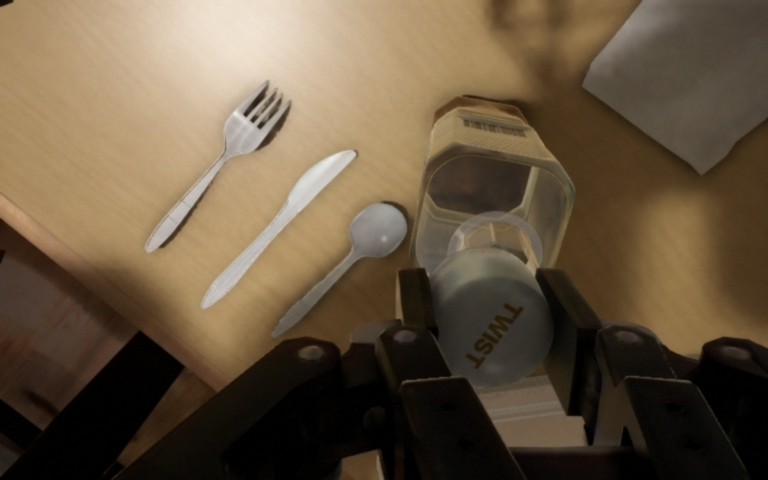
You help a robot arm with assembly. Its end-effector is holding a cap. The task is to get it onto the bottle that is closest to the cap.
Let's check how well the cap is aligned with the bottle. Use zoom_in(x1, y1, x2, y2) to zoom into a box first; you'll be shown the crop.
zoom_in(370, 140, 600, 370)
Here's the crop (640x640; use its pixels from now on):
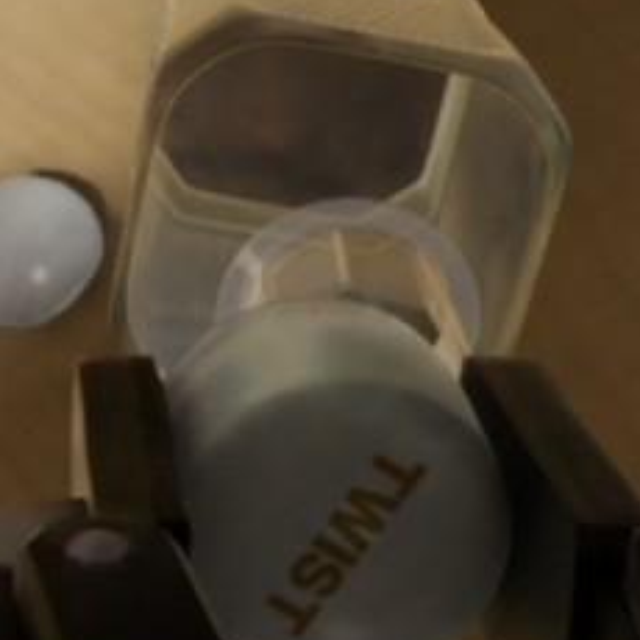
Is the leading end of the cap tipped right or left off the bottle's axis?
Left
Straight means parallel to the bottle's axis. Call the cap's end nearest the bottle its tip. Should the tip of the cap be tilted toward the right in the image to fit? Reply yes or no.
yes
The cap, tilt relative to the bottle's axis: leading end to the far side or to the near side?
Far side
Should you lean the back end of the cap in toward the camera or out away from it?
away
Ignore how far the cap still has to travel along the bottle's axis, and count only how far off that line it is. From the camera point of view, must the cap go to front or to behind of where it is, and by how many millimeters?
To behind, 6 mm
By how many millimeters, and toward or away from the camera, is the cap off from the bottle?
6 mm toward the camera.
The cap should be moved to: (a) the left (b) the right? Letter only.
b
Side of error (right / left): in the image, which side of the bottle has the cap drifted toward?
Left
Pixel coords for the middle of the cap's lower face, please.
(302, 451)
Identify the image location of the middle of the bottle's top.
(357, 387)
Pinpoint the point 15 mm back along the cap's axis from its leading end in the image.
(327, 512)
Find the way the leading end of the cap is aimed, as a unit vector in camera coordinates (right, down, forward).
[0.00, -0.27, 0.96]
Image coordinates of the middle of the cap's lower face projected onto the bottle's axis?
(377, 501)
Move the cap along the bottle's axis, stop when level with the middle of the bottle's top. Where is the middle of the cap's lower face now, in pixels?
(292, 343)
